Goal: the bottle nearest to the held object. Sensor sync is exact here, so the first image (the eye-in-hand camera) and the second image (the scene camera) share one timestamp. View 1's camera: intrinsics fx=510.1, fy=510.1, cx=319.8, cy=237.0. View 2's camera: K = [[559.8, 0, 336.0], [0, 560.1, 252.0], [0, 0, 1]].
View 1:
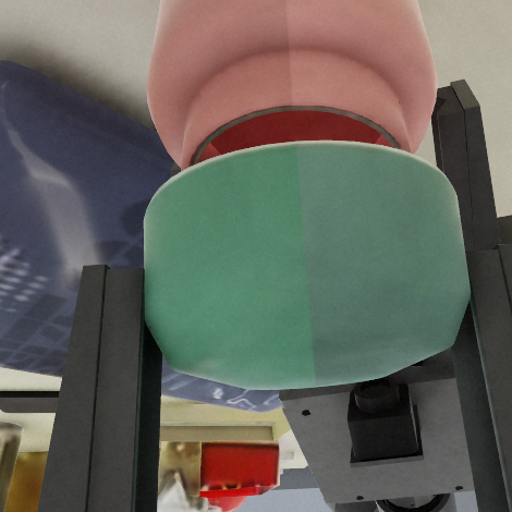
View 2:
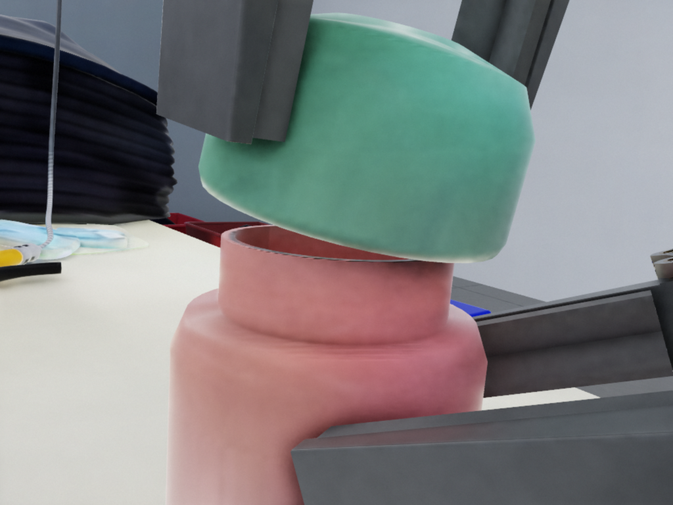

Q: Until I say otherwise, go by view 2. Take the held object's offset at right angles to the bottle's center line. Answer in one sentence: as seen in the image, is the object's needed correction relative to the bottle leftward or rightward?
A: Its needed correction is leftward.

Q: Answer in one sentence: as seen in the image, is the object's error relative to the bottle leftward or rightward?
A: Its error is rightward.

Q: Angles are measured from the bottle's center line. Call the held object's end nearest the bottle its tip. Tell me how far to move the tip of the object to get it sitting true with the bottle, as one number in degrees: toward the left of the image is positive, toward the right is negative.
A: -10°

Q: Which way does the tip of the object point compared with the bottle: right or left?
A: Left

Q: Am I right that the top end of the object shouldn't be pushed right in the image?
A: Yes

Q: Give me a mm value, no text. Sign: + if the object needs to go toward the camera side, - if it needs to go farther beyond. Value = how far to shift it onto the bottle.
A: -1.4

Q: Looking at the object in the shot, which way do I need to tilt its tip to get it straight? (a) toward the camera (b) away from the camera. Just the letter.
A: a
